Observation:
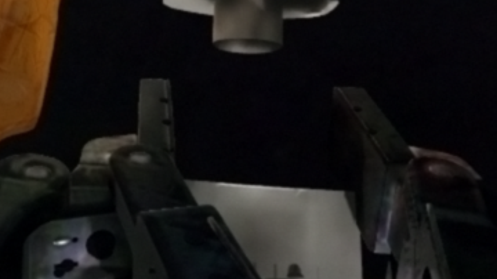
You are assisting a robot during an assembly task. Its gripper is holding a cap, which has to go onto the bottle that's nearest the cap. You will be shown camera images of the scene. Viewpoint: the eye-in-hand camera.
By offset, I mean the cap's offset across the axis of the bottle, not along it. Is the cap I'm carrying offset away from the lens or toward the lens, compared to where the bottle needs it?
It's offset toward the lens.
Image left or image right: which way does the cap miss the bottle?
Image right
